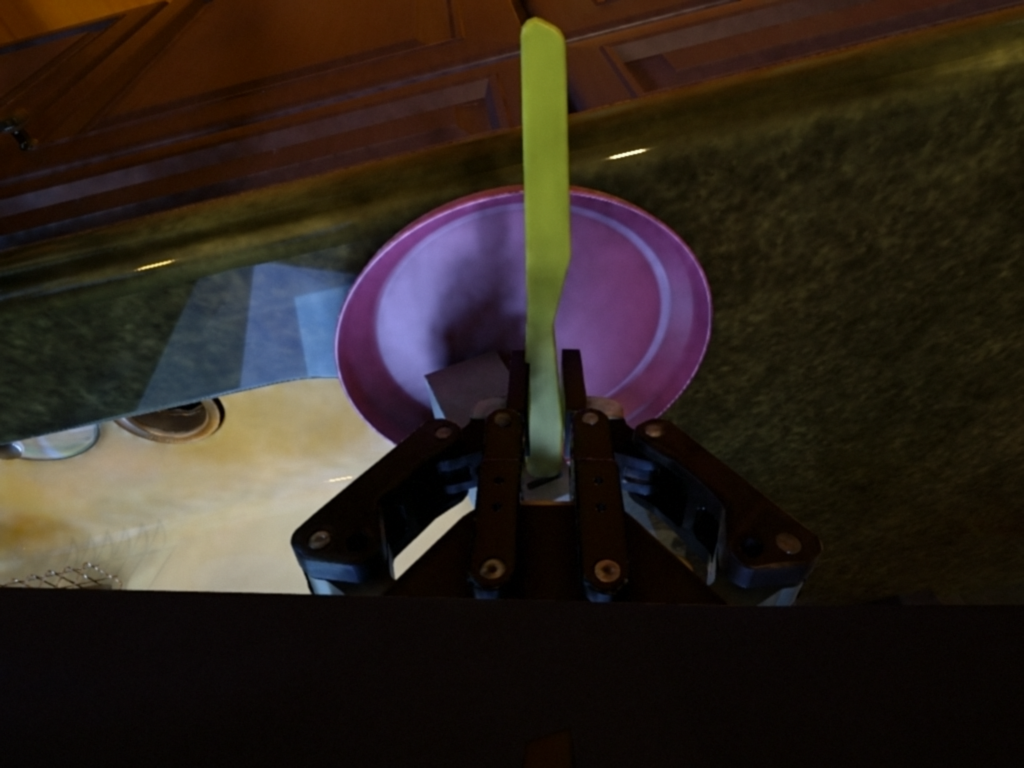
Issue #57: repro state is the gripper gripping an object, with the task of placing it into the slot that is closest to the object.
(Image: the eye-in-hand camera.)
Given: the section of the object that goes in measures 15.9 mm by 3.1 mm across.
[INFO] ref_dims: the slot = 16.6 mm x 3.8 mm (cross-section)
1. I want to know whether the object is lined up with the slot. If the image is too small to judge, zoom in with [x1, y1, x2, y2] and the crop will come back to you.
[480, 380, 620, 520]
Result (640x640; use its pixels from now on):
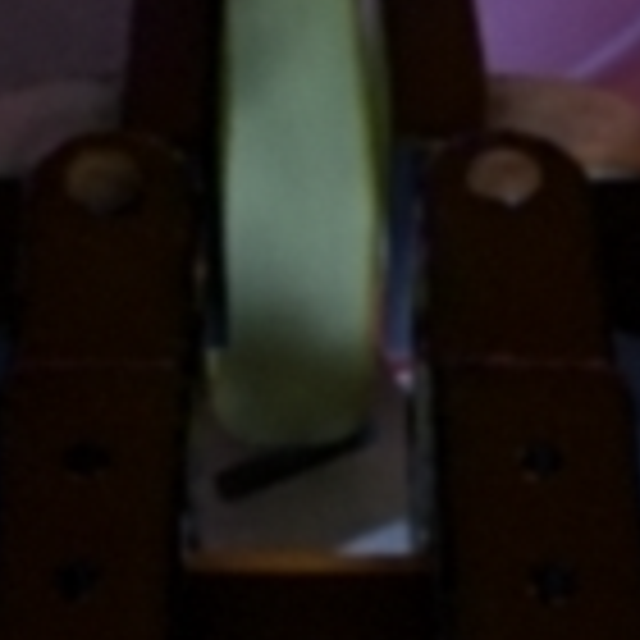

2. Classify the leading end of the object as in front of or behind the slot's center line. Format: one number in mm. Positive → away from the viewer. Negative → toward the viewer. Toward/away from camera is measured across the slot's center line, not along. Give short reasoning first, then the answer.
Leading end at [293, 437], slot at [296, 457]
Gap along the axis ≈ 0.8 mm
Pushed straight in, it lands at [293, 442]
Its miss has a component of 15.4 px away from the viewer
Scale that way ≈ 8.93 px/mm
Offset = 15.4 / 8.93 = 1.7 mm
Answer: 1.7

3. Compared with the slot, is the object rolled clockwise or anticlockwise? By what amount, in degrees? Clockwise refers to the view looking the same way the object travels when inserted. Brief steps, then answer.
Across its leading end, its midline runs from [233, 438] to [353, 436]
Matched to the slot, that would run from [239, 457] to [347, 417]
So it's rolled about 24° clockwise
Answer: Clockwise, 24 degrees

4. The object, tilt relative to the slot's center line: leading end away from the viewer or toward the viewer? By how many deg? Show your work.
If it were straight, the object would be seen about 34° from end-on
It's seen about 41° from end-on
Its back end leans 41 - 34 = 7° away from the viewer, so its leading end points toward the viewer
Answer: Toward, 7 degrees

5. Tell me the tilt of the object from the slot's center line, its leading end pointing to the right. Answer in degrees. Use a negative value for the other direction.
-1
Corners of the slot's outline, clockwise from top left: [208, 475], [365, 409], [384, 439], [225, 506]
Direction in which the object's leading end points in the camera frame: [0.05, 0.76, 0.64]
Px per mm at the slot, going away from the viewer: 9.0
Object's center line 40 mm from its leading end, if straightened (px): [282, 164]
